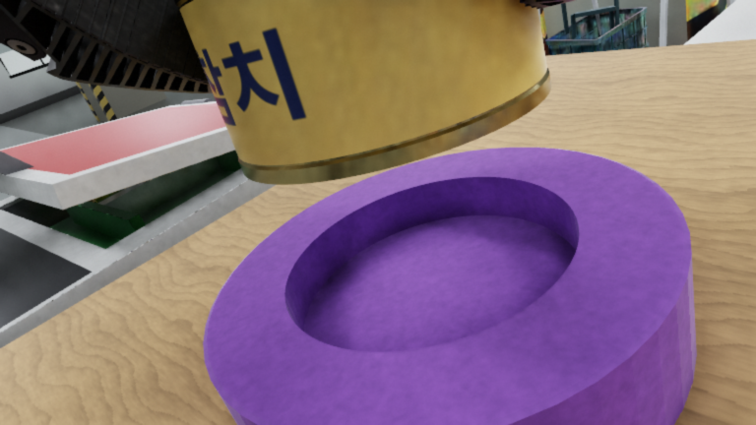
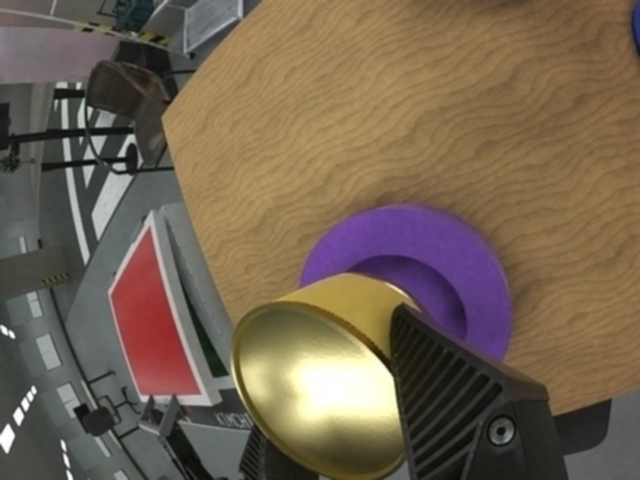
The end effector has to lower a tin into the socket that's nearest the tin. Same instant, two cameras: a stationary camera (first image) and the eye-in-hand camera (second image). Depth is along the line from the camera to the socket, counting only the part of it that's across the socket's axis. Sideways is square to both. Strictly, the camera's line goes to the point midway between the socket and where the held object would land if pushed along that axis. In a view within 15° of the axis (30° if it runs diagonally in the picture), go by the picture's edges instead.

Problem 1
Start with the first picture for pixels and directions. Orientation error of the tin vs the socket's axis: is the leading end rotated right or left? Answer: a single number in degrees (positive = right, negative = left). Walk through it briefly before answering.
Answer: Leading end at (391, 119)
20 mm back along its center line: (368, 36)
If it were straight, that would be at (366, 37)
The difference has a component of 2.3 px right
At about 4.43 px/mm, that's 2.3 / 4.43 = 0.5 mm
Its back end leans asin(0.5 / 20) = 1° that way, so its leading end points left
So: -1
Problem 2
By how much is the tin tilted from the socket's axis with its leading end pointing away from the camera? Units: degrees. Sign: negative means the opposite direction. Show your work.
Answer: If it were straight, the tin would be seen about 74° from end-on
It's seen about 77° from end-on
Its back end leans 77 - 74 = 3° away from the camera, so its leading end points toward the camera
So: -3
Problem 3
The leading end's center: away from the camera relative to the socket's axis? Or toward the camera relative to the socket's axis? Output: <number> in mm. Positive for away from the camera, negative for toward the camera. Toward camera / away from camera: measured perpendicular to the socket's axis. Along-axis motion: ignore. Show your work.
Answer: The first picture: leading end at (391, 119), socket at (423, 246)
The second picture: leading end at (361, 355), socket at (393, 326)
Let g be the gap along the axis, d the offset away from the first picture's camera, and s the offset to the right in the first picture
s ≈ 1.6 mm
In the first picture it looks 31.5 mm out along the axis: 0.86 g + 0.51 d = 31.5
In the second picture it looks -3.7 mm across the axis (right is positive): -0.97 d - 0.22 s = -3.7
Solving: g = 34.6 mm, d = 3.5 mm
So: 3.5
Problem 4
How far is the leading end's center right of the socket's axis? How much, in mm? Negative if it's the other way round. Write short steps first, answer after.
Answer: Leading end at (391, 119), socket at (423, 246)
Gap along the axis ≈ 34.5 mm
Pushed straight in, it lands at (427, 238)
Its miss has a component of 5.9 px right
Scale that way ≈ 3.76 px/mm
Offset = 5.9 / 3.76 = 1.6 mm
So: 1.6
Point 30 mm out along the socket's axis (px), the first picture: (391, 142)
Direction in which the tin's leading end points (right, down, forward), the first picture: [0.27, 0.89, 0.37]
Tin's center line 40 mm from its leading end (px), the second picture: (304, 407)
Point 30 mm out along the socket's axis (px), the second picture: (371, 355)
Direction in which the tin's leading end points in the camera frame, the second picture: [0.57, -0.15, 0.81]
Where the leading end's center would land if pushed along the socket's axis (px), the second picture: (388, 321)
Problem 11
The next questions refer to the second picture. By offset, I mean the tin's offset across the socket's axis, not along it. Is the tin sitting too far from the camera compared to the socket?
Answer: No
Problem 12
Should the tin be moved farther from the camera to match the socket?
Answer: Yes
